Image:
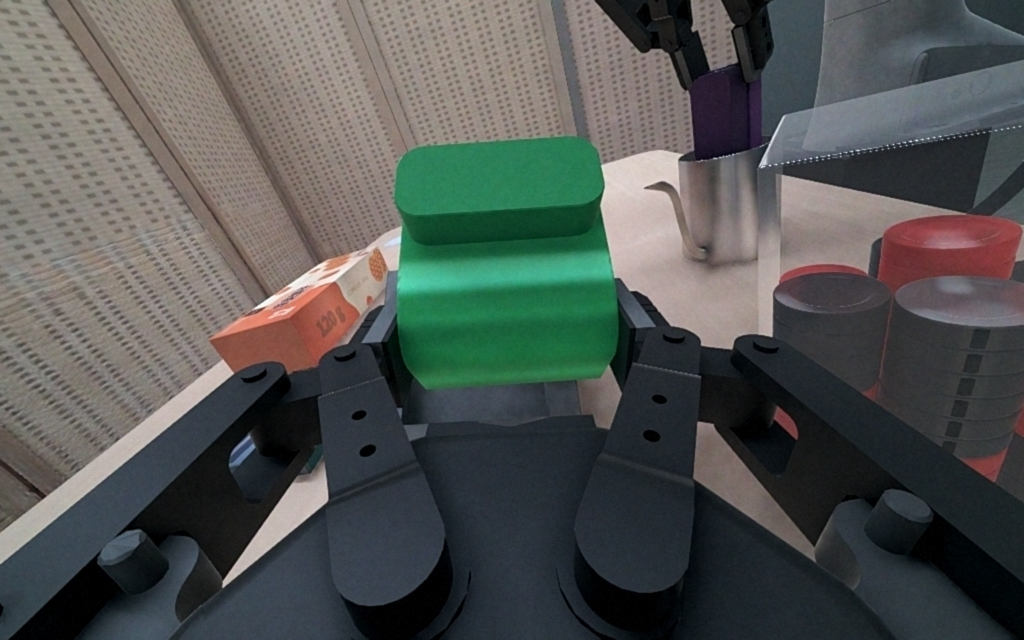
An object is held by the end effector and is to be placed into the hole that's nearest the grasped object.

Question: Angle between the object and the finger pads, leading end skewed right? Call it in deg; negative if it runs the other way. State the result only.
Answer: 0

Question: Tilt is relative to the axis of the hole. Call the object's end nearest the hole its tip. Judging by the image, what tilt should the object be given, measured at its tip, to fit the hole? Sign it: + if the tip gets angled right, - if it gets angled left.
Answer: -2°

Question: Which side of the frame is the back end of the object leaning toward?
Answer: Left

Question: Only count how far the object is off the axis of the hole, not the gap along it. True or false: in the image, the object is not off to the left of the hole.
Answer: True

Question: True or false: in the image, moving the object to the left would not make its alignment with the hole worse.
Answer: True

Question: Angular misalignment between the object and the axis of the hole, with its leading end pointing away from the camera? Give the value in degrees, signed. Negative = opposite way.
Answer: 3

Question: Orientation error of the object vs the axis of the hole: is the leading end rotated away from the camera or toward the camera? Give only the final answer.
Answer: away
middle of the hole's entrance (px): (474, 351)
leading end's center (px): (508, 305)
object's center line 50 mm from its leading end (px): (500, 219)
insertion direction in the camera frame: [0.01, 0.48, 0.88]
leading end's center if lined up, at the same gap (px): (465, 313)
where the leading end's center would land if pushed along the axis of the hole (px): (509, 344)
